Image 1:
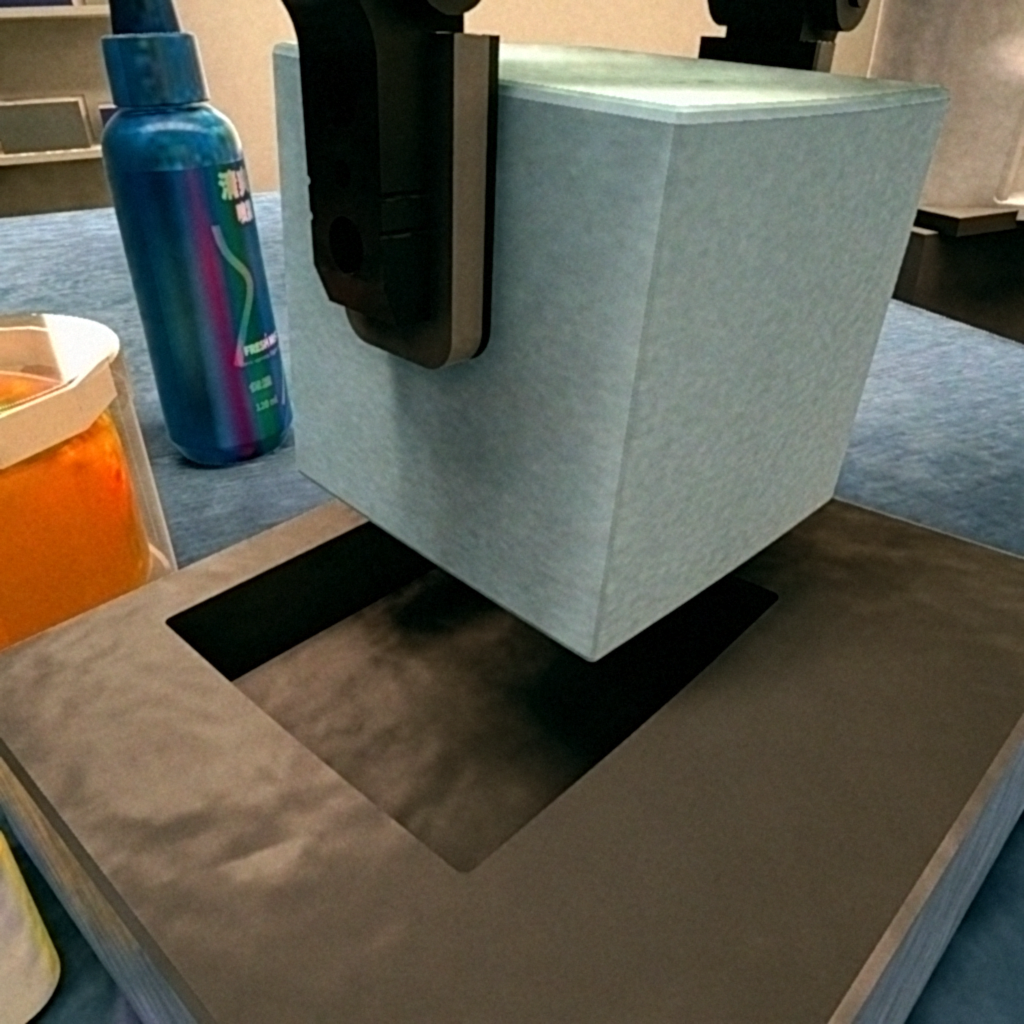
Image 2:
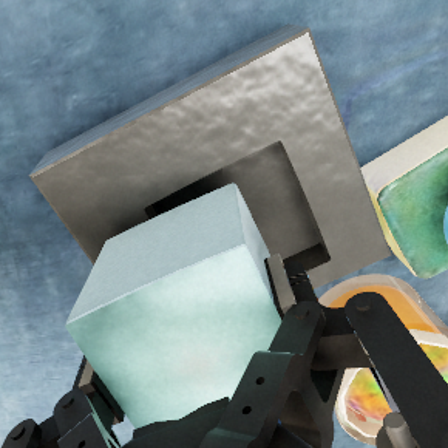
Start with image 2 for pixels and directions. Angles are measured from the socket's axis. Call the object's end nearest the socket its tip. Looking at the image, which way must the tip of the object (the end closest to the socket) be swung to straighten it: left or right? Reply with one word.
left
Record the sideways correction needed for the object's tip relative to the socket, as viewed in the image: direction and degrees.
Left, 4.3°
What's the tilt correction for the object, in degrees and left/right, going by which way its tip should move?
4.3° left
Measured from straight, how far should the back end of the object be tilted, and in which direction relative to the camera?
4.1°, away from the camera
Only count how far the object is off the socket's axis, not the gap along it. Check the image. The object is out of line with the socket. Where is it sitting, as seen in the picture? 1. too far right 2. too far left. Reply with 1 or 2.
2
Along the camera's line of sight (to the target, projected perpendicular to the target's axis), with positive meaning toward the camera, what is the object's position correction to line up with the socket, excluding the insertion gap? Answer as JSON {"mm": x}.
{"mm": 6.9}
